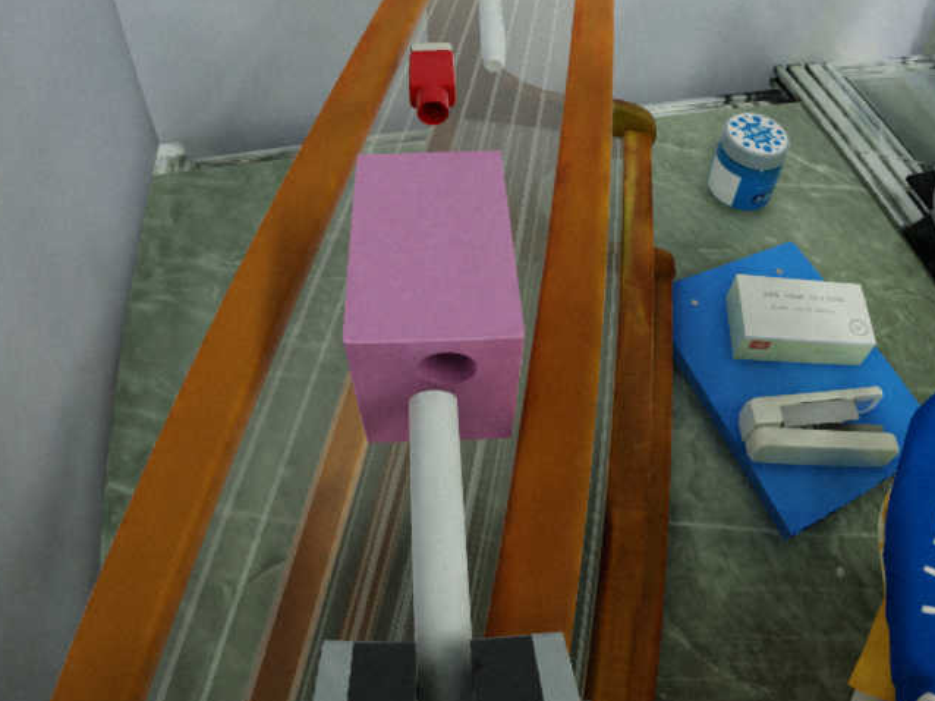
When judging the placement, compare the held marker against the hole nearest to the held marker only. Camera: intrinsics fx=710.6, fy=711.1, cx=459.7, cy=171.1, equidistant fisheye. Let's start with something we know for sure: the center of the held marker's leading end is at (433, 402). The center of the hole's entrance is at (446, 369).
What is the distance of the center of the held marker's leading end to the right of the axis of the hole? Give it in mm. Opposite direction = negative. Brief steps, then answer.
Leading end at (433, 402), hole at (446, 369)
Gap along the axis ≈ 6.8 mm
Pushed straight in, it lands at (432, 373)
Its miss has a component of 14.2 px to the left
Scale that way ≈ 4.92 px/mm
Offset = 14.2 / 4.92 = 2.9 mm
Answer: -2.9
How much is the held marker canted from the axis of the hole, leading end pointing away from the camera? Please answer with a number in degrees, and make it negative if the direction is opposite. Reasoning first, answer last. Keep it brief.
If it were straight, the held marker would be seen about 61° from end-on
It's seen about 61° from end-on
Its back end leans 61 - 61 = 0°
Answer: 0
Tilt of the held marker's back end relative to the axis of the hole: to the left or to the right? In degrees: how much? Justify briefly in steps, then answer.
Leading end at (433, 402)
50 mm back along its center line: (444, 651)
If it were straight, that would be at (441, 651)
The difference has a component of 2.2 px to the right
At about 6.03 px/mm, that's 2.2 / 6.03 = 0.4 mm
Its back end leans asin(0.4 / 50) = 0° that way
Answer: 0°
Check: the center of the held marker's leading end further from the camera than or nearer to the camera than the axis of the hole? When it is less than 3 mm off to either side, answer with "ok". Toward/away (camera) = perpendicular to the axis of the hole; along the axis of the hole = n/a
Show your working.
Leading end at (433, 402), hole at (446, 369)
Gap along the axis ≈ 6.8 mm
Pushed straight in, it lands at (432, 373)
Its miss has a component of 3.9 px further from the camera
Scale that way ≈ 2.54 px/mm
Offset = 3.9 / 2.54 = 1.5 mm
Answer: ok
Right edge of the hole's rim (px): (477, 367)
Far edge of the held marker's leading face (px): (433, 413)
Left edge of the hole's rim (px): (415, 369)
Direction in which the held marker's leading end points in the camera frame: [-0.05, -0.68, 0.73]
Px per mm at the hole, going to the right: 4.9
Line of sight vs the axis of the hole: 58°
